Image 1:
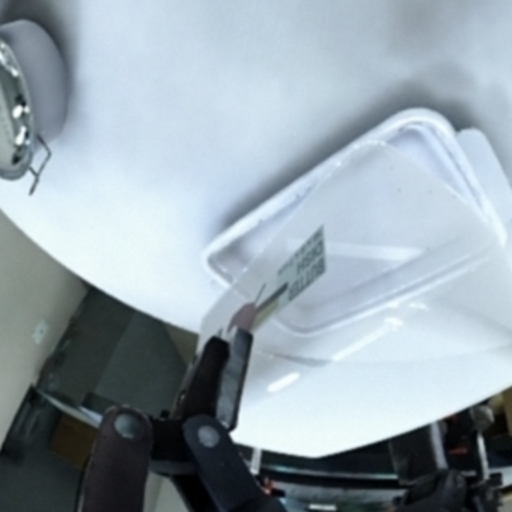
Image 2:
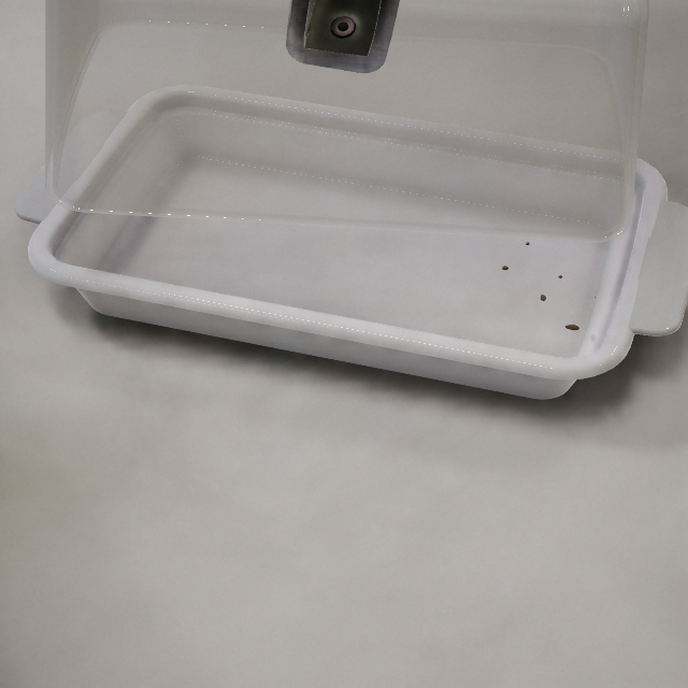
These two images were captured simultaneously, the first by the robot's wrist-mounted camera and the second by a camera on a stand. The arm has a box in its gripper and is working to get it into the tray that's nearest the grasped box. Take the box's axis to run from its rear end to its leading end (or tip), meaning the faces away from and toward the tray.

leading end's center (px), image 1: (335, 294)
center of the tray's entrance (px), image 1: (346, 258)
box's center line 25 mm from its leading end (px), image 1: (336, 339)
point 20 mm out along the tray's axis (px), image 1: (344, 287)
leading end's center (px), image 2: (344, 123)
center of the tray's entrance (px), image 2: (355, 208)
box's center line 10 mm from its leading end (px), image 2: (346, 91)
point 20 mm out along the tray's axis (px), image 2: (356, 146)
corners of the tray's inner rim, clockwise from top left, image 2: (159, 85), (657, 165), (604, 364), (29, 256)
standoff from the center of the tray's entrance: 24.8 mm
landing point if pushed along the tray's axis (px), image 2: (344, 202)
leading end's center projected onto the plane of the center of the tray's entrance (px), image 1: (338, 258)

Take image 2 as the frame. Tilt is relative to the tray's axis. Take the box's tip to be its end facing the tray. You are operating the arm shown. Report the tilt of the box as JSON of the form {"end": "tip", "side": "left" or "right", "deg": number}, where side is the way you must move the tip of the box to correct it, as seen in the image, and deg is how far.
{"end": "tip", "side": "right", "deg": 2}

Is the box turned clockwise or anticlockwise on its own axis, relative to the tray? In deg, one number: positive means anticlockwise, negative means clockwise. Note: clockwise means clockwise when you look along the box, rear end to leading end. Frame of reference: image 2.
14

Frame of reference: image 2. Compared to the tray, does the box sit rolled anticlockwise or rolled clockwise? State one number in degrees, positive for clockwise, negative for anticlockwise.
-14

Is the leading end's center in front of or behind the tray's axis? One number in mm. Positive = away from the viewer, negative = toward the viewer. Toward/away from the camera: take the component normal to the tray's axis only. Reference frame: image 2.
3.3

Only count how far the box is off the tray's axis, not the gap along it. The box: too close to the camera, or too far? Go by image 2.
Too far

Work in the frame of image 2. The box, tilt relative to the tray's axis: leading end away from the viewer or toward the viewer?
away

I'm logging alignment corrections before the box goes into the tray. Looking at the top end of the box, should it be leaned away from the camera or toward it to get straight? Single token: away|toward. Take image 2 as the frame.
away

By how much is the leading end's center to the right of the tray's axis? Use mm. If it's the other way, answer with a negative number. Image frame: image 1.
-4.4
